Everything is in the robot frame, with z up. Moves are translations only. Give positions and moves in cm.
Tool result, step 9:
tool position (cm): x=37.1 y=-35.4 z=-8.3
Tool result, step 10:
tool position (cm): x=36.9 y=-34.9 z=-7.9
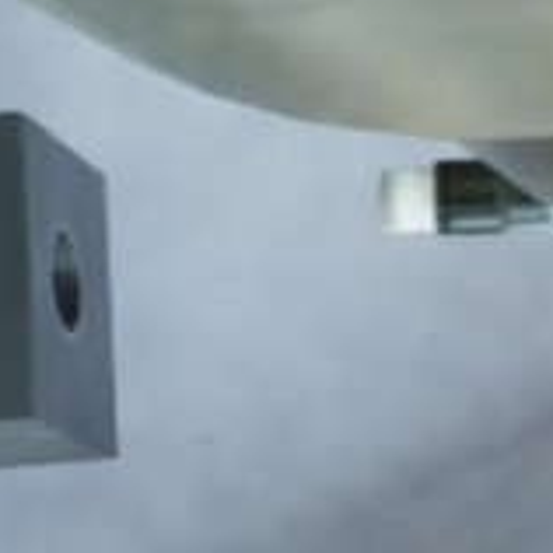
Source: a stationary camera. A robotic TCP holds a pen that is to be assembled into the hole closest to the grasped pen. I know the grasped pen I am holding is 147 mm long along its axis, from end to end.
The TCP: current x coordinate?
36.9 cm
